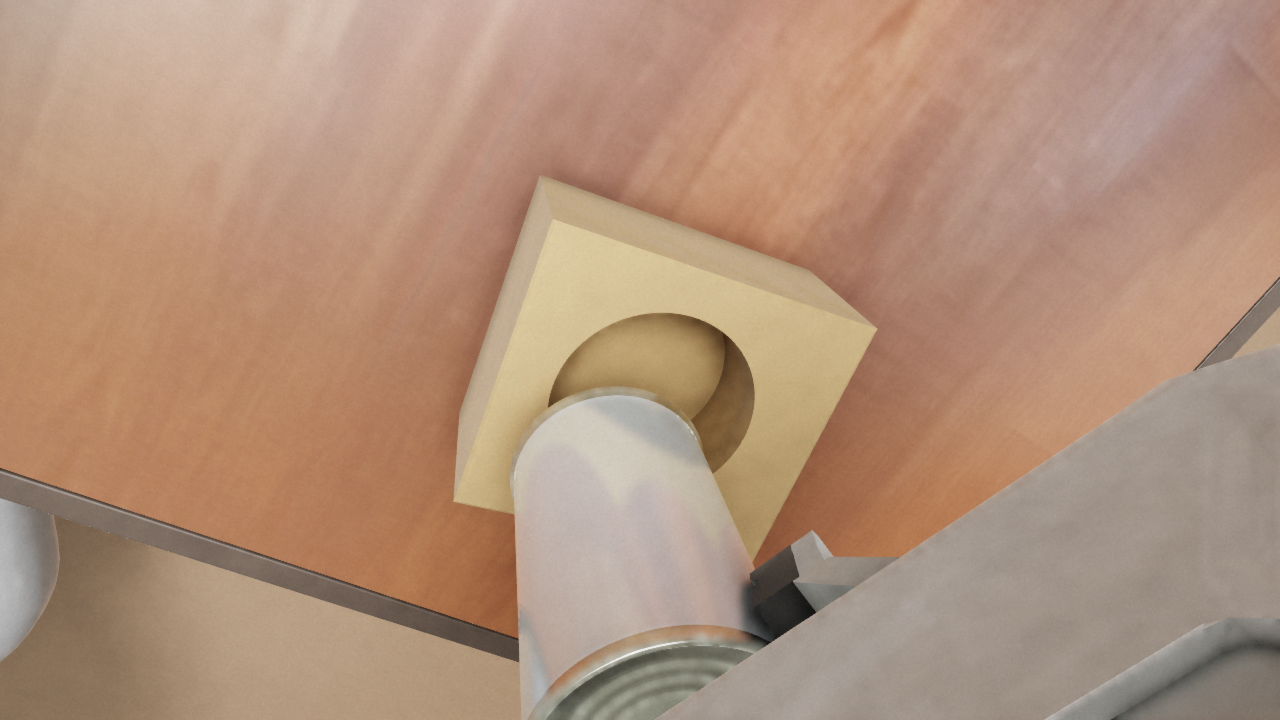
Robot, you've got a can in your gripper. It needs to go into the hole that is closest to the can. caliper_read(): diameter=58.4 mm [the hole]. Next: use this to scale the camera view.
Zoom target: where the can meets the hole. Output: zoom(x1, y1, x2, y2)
zoom(370, 160, 930, 720)
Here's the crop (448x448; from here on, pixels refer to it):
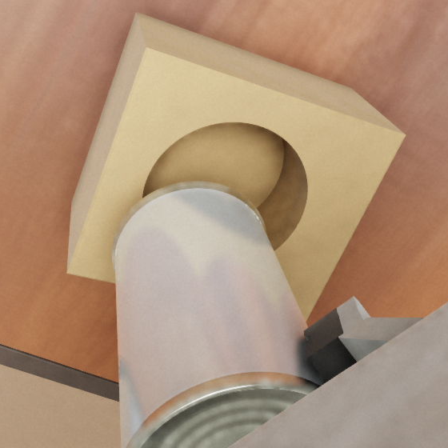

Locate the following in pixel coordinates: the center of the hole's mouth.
[226, 200]

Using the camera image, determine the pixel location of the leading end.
[190, 249]

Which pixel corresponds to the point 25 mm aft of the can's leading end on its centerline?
[201, 294]

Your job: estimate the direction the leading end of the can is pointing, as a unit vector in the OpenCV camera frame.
[-0.17, -0.43, 0.89]

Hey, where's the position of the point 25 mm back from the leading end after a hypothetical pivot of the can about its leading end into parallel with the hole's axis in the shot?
[202, 293]

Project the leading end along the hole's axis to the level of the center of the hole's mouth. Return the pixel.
[188, 239]

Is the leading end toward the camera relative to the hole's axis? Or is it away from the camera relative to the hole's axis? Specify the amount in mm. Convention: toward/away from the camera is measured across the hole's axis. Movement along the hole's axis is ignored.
away, 10.5 mm

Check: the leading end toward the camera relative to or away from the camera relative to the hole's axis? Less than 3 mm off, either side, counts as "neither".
away

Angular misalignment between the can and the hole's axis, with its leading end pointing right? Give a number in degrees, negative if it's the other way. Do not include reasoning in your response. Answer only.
0.6

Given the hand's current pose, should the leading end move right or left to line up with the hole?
right

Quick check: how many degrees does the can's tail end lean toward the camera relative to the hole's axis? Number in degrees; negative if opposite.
0.0
